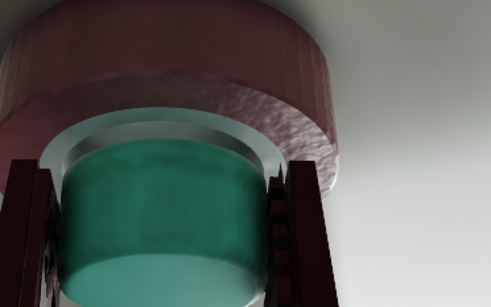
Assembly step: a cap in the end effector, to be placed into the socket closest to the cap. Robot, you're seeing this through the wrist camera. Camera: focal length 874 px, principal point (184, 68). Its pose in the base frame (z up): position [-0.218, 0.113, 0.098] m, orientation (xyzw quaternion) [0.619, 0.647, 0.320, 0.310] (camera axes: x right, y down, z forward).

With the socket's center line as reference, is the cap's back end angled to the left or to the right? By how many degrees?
0°
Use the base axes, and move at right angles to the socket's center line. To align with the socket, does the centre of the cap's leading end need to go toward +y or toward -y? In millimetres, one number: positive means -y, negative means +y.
0
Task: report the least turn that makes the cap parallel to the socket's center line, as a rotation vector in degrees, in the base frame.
[0, -2, 0]
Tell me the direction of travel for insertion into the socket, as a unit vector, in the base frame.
[0.00, 0.00, -1.00]
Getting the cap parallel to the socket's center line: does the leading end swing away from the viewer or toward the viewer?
Away
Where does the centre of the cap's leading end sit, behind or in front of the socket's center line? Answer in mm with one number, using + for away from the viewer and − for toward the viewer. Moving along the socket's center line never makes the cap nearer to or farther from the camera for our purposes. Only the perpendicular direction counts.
-11
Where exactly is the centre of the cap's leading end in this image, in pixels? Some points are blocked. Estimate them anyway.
(164, 189)
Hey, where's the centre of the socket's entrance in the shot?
(163, 177)
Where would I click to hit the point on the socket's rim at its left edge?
(61, 174)
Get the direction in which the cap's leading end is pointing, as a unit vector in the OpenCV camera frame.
[0.00, -0.82, 0.57]
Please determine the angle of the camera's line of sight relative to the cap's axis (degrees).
63°
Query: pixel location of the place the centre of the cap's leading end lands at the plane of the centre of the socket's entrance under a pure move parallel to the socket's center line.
(165, 144)
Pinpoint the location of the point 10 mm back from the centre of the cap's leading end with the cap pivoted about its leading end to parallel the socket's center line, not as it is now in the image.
(163, 246)
